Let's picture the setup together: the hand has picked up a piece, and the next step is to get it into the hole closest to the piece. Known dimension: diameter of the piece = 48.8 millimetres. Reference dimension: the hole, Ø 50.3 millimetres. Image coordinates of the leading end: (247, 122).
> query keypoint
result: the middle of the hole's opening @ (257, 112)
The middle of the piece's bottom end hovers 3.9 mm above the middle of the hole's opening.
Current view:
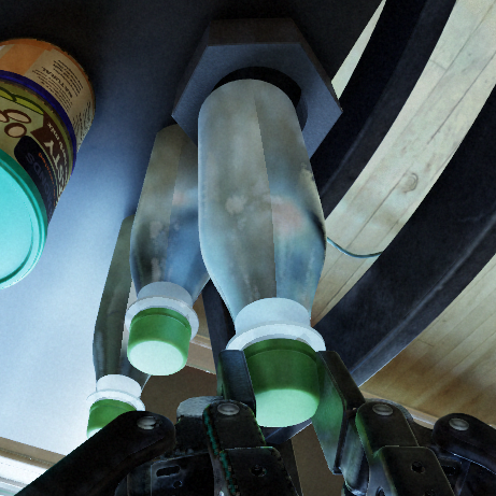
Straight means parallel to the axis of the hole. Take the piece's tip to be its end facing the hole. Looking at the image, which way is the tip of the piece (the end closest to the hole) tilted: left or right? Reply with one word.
left

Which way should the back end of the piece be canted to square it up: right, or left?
It should be canted left.

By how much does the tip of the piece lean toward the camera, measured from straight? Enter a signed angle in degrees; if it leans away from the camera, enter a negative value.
4°

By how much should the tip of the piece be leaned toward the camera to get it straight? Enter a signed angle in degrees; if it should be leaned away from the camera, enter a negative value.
-4°

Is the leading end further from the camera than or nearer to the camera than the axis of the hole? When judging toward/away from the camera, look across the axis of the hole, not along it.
Further

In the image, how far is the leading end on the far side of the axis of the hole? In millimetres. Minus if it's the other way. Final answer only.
3.6

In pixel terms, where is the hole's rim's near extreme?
(254, 66)

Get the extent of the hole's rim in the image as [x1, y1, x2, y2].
[206, 66, 307, 154]

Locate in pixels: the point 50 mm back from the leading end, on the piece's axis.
(255, 180)

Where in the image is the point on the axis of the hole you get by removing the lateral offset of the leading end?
(257, 115)

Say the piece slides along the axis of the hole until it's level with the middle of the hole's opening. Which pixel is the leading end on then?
(247, 119)
